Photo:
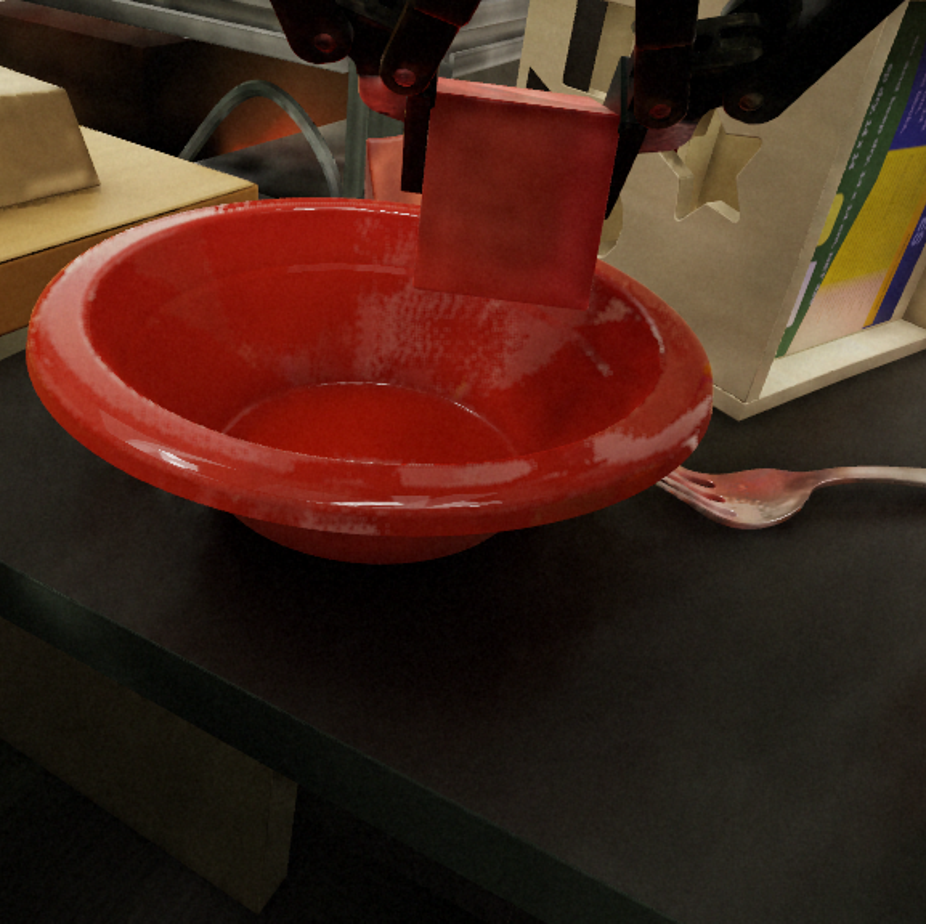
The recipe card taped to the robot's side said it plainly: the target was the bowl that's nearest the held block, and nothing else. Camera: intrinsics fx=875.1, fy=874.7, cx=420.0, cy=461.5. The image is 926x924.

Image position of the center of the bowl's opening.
(383,304)
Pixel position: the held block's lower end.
(495,275)
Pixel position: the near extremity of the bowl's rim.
(344,461)
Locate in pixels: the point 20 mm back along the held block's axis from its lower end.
(506,203)
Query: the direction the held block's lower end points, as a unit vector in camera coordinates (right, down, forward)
[-0.11, 0.88, 0.46]
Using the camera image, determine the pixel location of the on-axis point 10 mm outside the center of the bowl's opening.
(386,268)
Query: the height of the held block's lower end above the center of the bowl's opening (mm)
4.8 mm
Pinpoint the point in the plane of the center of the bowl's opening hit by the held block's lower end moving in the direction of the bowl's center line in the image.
(492,291)
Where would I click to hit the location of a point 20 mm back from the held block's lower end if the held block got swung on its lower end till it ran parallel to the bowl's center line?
(506,205)
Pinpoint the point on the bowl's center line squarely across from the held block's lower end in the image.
(384,287)
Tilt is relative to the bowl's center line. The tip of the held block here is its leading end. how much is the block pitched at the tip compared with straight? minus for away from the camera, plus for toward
+7°
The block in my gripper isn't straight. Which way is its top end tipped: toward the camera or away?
Away from the camera.
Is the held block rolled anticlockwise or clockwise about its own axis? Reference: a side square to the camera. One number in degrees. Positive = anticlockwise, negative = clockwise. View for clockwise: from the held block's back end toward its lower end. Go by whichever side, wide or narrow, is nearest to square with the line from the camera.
5
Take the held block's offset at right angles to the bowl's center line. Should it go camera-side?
Yes.
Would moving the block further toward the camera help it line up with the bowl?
Yes
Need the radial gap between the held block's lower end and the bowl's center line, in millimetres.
34.0 mm
